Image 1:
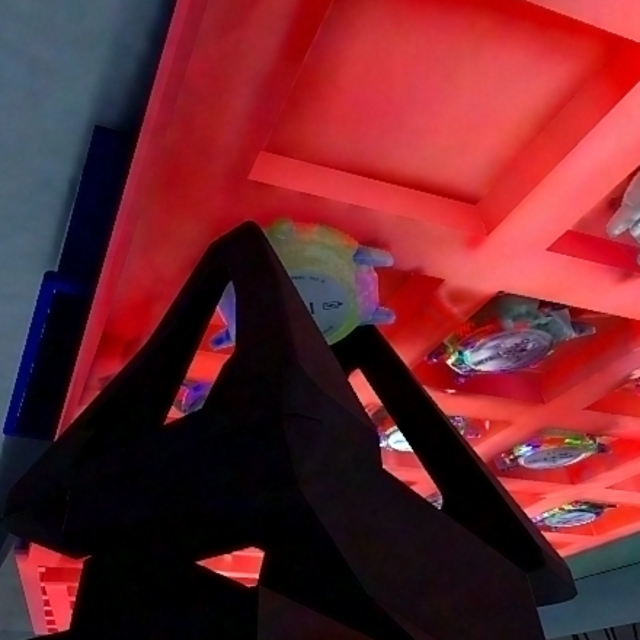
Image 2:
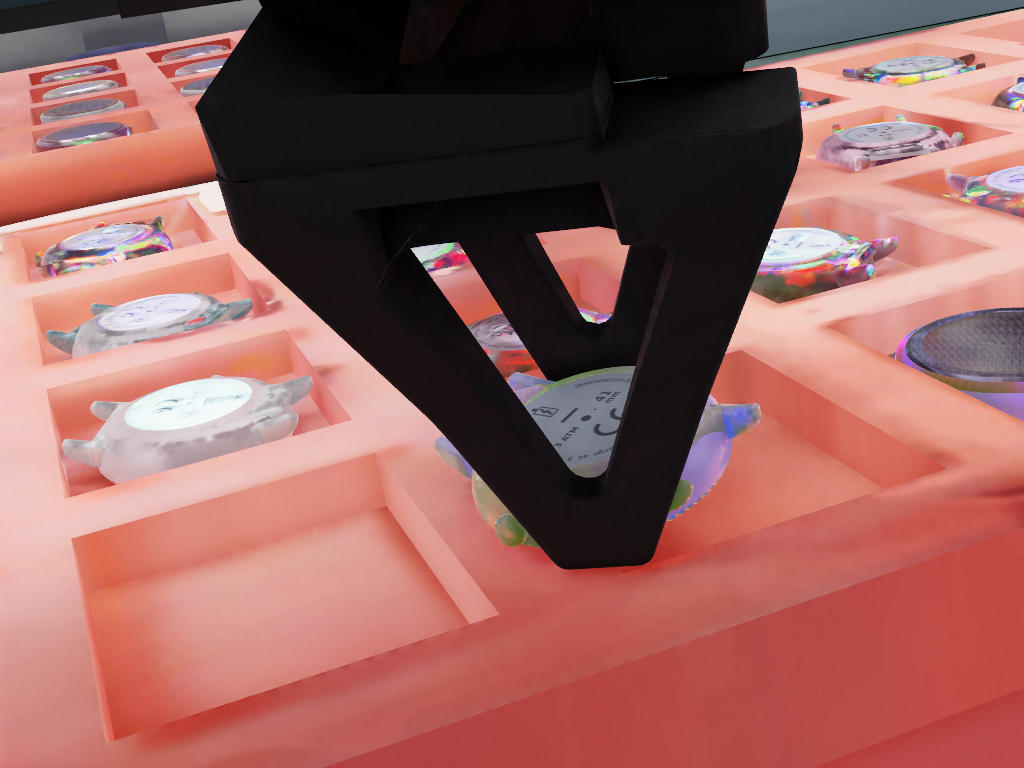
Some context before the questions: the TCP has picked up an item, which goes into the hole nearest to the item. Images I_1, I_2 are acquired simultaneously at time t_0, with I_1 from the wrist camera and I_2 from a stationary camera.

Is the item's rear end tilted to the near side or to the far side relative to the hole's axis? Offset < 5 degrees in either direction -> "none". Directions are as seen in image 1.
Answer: Near side
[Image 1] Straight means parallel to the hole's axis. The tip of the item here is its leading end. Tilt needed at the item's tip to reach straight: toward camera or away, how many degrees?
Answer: Toward, 10°
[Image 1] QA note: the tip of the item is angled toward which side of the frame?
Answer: Left
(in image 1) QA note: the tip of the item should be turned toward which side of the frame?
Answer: Right
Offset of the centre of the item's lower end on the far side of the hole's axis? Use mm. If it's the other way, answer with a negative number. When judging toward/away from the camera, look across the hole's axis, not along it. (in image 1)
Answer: -24
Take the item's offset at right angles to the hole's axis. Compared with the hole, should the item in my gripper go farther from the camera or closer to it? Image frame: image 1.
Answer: It should go farther from the camera.
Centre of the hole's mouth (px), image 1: (297, 314)
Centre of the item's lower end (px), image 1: (292, 281)
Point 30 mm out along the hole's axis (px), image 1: (307, 405)
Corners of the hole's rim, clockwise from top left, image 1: (221, 231), (447, 279), (352, 374), (166, 345)
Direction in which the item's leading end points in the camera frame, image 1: [-0.03, -0.64, 0.77]
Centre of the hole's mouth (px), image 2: (690, 444)
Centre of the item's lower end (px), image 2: (604, 474)
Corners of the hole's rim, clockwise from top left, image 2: (471, 424), (741, 349), (952, 468), (620, 575)
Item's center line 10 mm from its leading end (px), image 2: (589, 423)
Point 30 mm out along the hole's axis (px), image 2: (674, 283)
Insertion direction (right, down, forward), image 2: [0.14, 0.92, 0.37]
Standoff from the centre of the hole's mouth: 5 mm
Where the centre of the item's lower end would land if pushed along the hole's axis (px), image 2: (608, 500)
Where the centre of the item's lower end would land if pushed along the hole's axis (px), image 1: (291, 267)
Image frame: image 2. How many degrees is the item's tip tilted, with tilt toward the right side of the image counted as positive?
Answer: 8°
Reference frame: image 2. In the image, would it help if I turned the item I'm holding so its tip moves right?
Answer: No
